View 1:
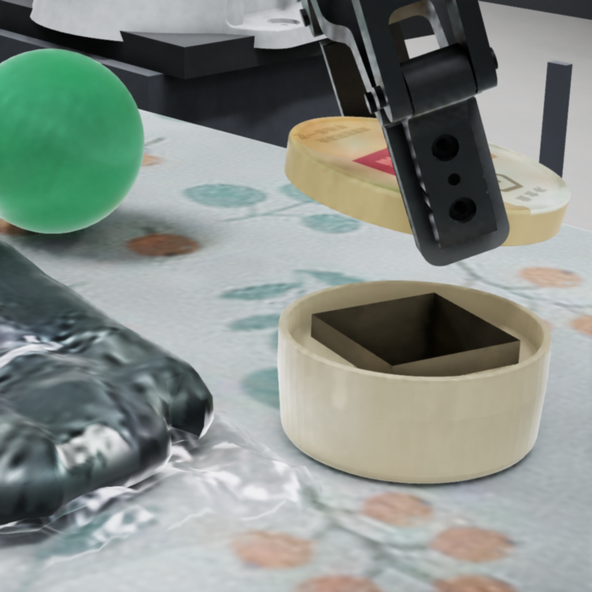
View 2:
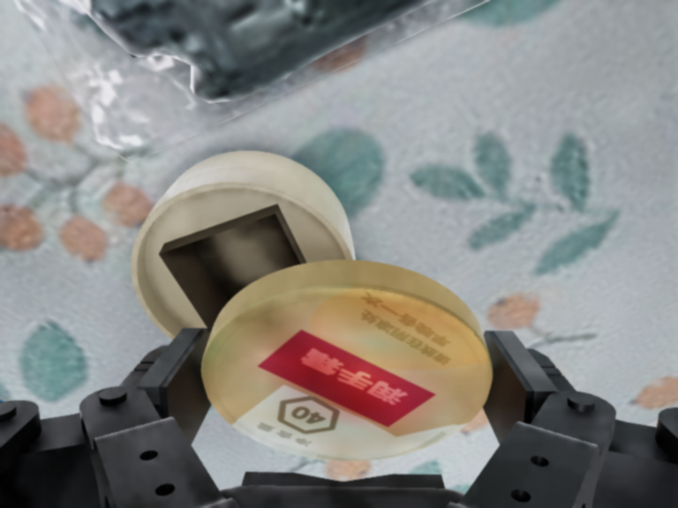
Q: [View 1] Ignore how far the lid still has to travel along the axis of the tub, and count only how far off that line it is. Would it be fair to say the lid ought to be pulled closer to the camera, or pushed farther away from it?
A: pulled

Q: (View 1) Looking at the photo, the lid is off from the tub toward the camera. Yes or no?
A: No

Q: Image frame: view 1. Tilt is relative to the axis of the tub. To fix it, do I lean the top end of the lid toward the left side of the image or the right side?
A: Left side

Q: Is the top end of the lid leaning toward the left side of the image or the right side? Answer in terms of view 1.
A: Right side
